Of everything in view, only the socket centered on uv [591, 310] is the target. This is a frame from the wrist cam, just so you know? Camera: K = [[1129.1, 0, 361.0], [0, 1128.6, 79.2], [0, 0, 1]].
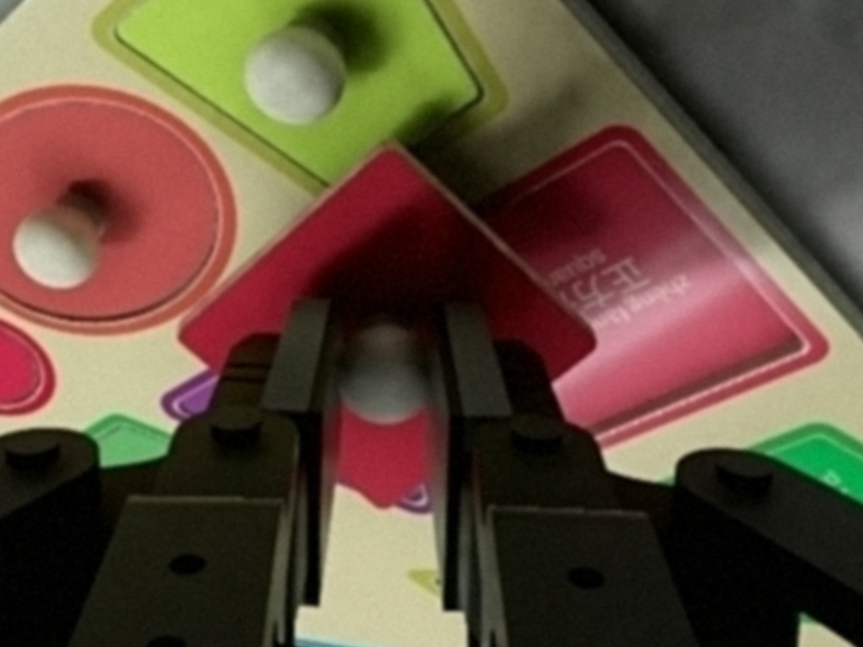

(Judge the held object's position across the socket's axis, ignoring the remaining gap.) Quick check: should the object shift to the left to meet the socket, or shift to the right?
It should shift to the right.
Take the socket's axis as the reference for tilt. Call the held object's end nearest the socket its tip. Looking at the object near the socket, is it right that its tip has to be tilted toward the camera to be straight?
Yes
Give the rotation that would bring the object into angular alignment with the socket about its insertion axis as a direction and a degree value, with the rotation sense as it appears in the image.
clockwise 2 deg
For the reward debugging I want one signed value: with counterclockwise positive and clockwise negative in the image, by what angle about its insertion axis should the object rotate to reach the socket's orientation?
-2°
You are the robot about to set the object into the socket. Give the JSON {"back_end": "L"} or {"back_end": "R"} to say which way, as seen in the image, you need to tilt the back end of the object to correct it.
{"back_end": "L"}
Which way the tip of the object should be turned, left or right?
It should be turned to the right.
